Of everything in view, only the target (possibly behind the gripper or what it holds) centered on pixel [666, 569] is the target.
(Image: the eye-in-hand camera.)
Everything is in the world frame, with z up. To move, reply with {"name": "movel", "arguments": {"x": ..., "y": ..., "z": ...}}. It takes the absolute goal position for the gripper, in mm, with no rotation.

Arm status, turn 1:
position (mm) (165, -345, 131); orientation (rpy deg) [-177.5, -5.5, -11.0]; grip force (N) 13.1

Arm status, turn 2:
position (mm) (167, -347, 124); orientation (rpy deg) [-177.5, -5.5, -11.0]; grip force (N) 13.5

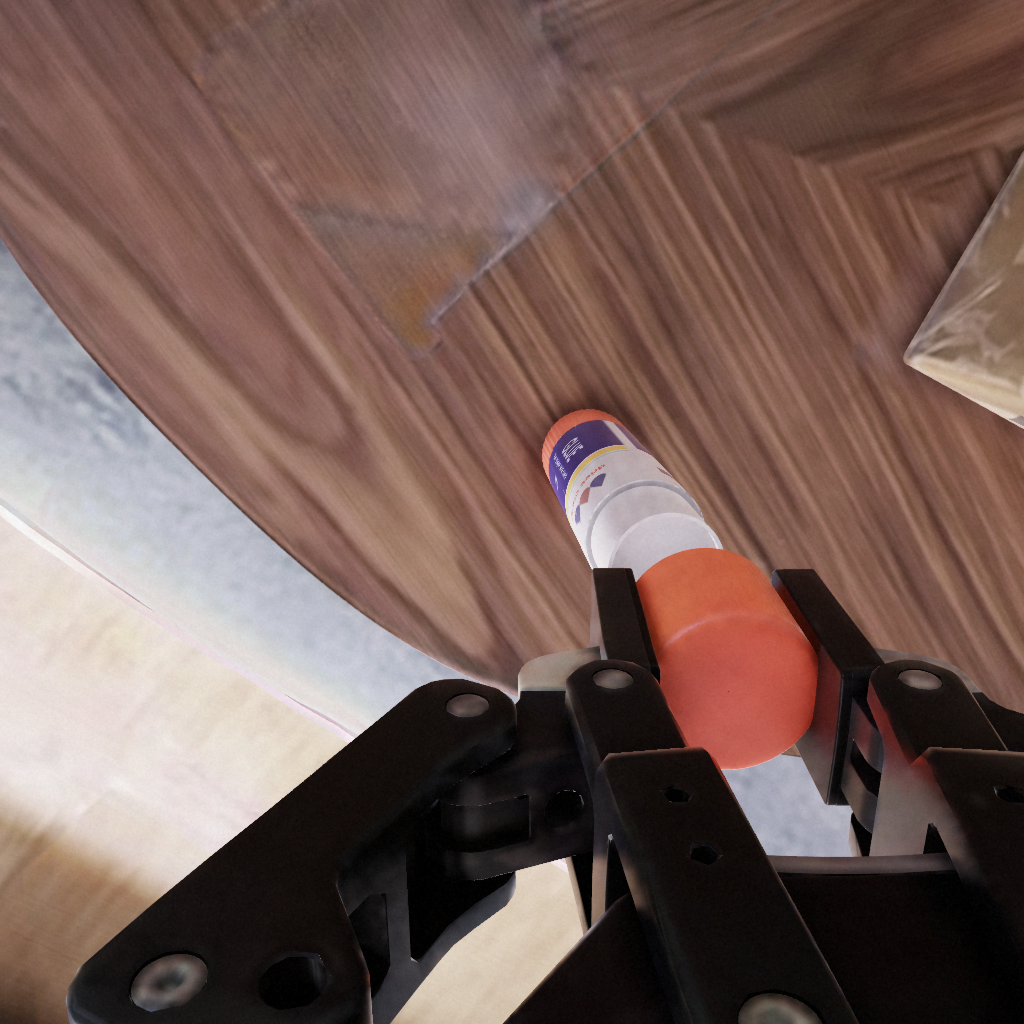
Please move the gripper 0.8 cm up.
{"name": "movel", "arguments": {"x": 167, "y": -347, "z": 132}}
